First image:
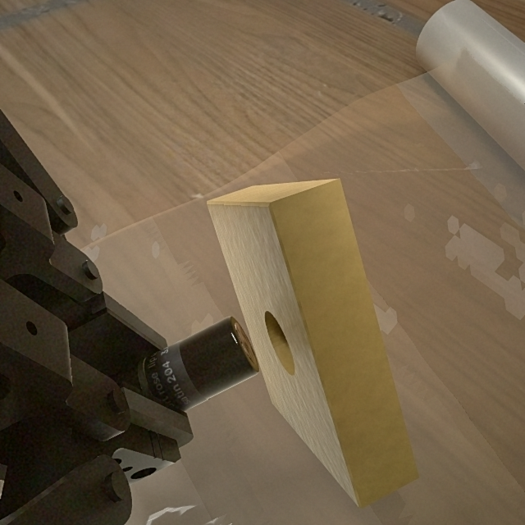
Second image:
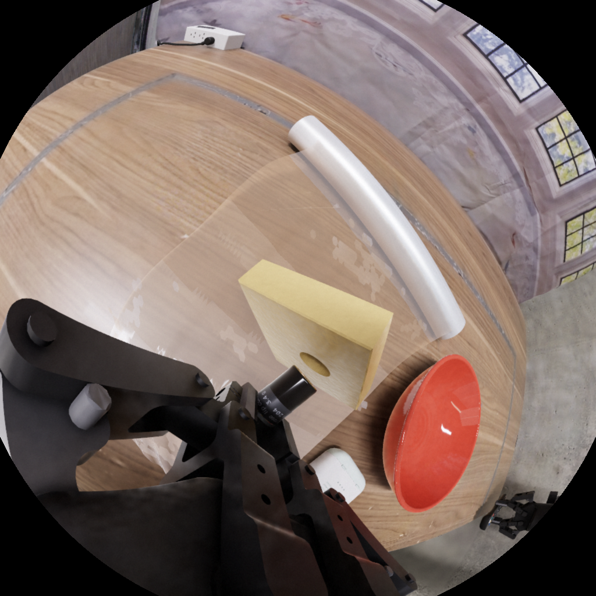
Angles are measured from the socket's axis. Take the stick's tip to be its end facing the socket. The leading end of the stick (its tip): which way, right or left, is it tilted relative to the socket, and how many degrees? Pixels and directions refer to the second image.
Right, 11°

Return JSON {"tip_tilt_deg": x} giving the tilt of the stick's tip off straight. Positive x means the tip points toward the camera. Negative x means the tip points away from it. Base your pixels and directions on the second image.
{"tip_tilt_deg": 16}

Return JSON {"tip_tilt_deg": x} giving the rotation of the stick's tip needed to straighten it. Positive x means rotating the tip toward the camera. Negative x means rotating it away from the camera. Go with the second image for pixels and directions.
{"tip_tilt_deg": -16}

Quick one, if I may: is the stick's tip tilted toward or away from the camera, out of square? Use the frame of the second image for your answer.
Toward

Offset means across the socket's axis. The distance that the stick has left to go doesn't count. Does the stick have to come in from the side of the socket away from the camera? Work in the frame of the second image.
No
